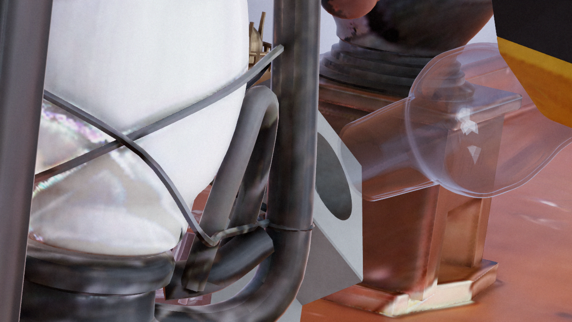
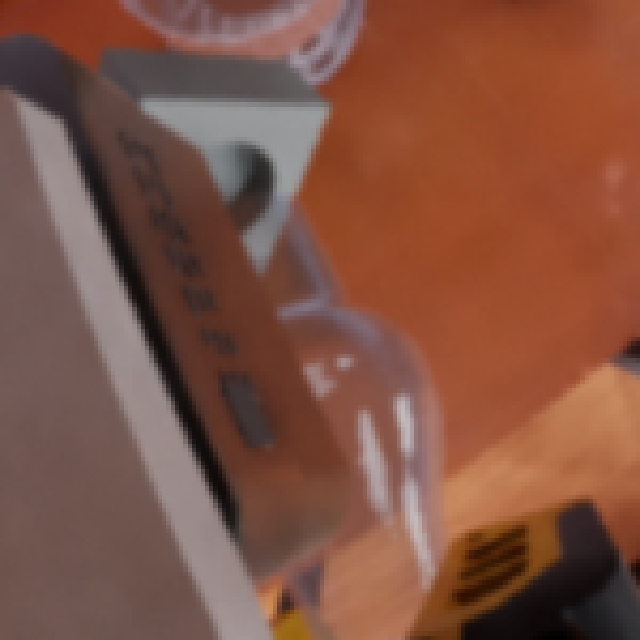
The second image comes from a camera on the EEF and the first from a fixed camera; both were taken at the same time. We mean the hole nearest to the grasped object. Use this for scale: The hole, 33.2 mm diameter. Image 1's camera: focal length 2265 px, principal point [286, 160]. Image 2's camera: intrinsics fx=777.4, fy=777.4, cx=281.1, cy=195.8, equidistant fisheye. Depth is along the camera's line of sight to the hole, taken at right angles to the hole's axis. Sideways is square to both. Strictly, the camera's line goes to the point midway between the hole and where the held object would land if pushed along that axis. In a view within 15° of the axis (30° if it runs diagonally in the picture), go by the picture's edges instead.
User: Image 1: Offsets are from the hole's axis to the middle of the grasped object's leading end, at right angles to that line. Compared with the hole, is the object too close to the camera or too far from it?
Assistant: Too far

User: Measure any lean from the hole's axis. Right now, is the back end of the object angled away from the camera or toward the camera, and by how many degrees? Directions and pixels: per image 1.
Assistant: Toward the camera, 15 degrees

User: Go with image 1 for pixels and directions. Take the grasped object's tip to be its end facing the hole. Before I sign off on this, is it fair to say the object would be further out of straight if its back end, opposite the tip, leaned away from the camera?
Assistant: No

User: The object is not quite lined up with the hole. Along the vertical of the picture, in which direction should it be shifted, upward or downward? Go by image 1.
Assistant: Upward

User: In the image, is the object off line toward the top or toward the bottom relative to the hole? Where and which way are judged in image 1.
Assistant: Toward the bottom

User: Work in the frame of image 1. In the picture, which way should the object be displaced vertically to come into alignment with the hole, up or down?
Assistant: Up

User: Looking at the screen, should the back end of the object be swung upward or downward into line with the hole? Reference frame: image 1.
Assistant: upward

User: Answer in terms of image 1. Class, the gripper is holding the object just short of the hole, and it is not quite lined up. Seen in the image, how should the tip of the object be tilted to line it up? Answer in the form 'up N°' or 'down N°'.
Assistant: down 3°

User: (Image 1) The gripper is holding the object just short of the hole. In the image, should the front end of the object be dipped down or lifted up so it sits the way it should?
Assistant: down
